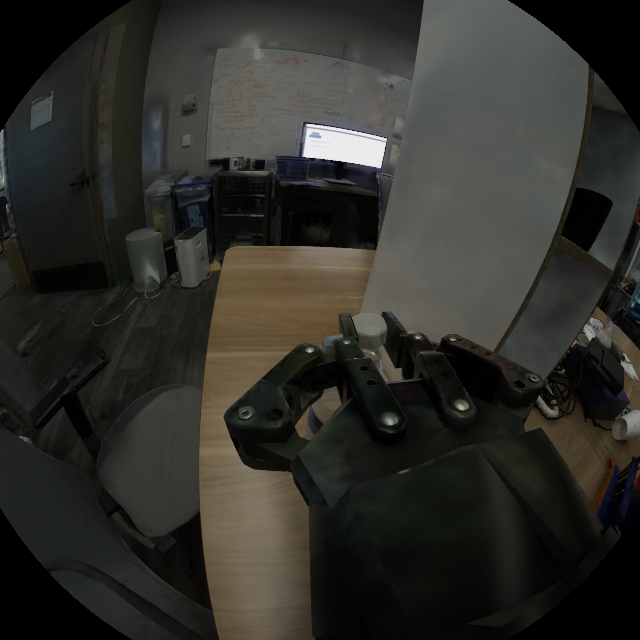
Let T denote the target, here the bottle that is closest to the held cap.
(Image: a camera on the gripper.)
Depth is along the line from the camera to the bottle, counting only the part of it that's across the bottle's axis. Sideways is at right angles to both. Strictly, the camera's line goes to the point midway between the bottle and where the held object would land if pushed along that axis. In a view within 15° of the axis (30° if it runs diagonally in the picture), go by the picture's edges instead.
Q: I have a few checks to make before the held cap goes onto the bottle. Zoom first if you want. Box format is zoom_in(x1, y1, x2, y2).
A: zoom_in(300, 300, 400, 400)
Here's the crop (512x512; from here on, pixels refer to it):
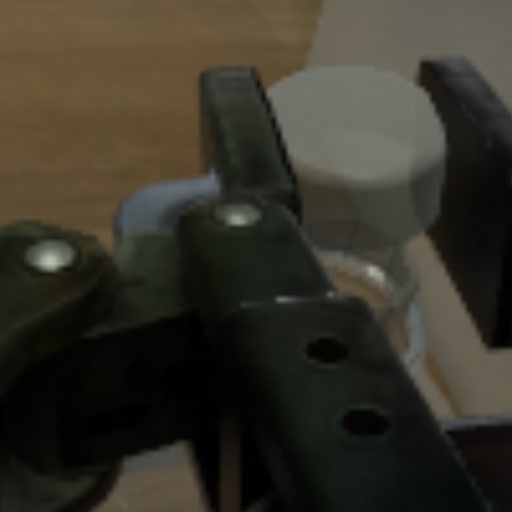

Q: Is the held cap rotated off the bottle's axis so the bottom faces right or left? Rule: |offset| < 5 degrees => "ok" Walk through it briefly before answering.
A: Bottom at (345, 188)
10 mm back along its center line: (350, 125)
If it were straight, that would be at (364, 127)
The difference has a component of 14.5 px left
At about 8.01 px/mm, that's 14.5 / 8.01 = 1.8 mm
Its tail end leans asin(1.8 / 10) = 10° that way, so its bottom points right
=> right
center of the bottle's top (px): (350, 258)
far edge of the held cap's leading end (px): (364, 132)
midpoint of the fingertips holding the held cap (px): (334, 126)
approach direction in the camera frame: [-0.14, 0.79, 0.60]
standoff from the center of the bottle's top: 12.1 mm
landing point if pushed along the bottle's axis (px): (322, 255)
